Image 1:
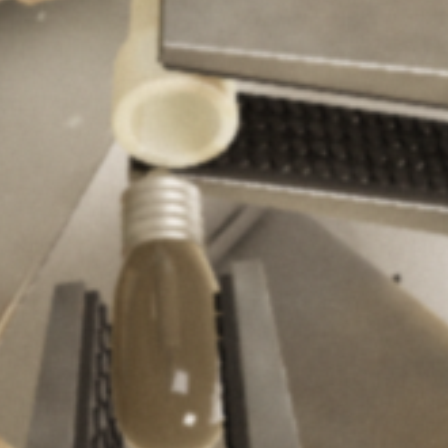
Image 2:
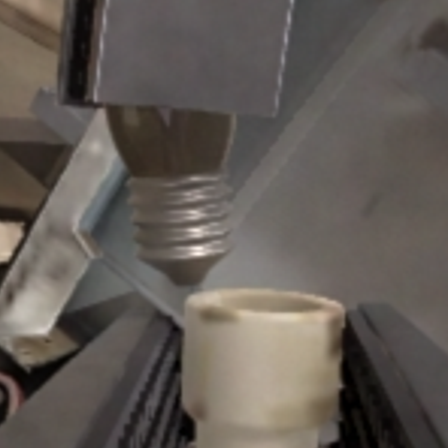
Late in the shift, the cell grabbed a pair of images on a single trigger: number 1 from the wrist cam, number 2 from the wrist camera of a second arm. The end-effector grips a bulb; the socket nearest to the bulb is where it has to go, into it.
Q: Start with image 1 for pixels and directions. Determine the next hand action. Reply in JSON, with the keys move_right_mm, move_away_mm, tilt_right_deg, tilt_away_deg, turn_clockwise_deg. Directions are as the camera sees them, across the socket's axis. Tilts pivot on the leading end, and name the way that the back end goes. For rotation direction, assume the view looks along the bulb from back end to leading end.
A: {"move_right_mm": 2.8, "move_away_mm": -10.0, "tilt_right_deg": -3, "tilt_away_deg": -9, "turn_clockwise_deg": 0}
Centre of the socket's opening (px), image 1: (174, 126)
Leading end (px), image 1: (158, 173)
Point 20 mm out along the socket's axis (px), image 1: (176, 221)
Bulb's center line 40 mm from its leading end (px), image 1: (173, 415)
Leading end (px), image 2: (189, 284)
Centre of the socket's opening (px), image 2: (265, 300)
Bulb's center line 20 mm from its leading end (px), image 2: (174, 139)
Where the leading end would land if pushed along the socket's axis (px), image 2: (188, 296)
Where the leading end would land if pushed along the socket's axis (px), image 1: (158, 166)
